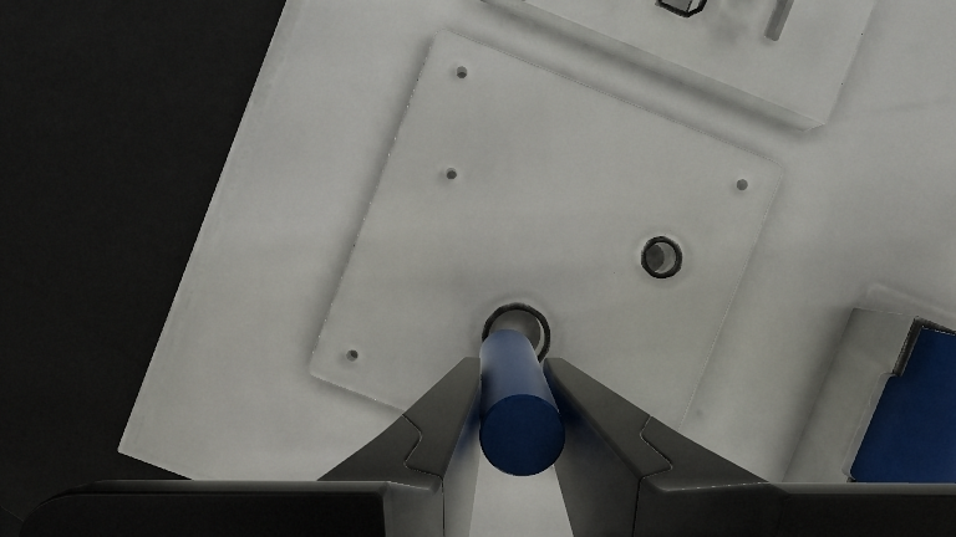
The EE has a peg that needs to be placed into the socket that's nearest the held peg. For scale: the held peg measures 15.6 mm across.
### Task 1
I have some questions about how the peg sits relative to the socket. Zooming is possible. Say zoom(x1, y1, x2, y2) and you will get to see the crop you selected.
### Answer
zoom(440, 280, 610, 450)
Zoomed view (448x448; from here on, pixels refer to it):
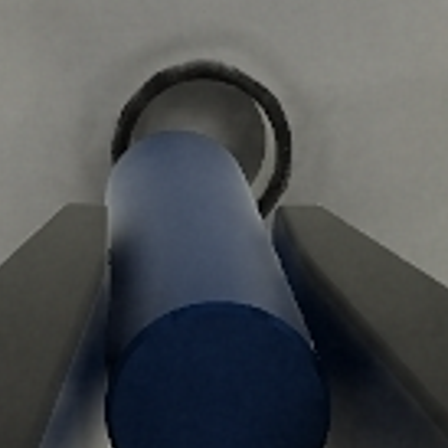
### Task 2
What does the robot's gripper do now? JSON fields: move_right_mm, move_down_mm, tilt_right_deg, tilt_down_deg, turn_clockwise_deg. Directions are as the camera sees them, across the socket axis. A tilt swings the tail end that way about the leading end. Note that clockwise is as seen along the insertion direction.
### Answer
{"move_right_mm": 3.4, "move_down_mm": -4.0, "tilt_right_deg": 1, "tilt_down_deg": -4, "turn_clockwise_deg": 0}
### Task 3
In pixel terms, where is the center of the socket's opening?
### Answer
(202, 153)
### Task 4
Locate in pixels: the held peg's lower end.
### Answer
(176, 198)
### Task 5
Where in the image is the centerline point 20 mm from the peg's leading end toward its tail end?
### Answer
(189, 263)
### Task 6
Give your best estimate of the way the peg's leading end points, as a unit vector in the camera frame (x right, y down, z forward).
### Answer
[0.01, -0.11, 0.99]
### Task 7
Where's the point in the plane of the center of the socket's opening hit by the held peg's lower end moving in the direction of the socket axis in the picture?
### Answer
(173, 188)
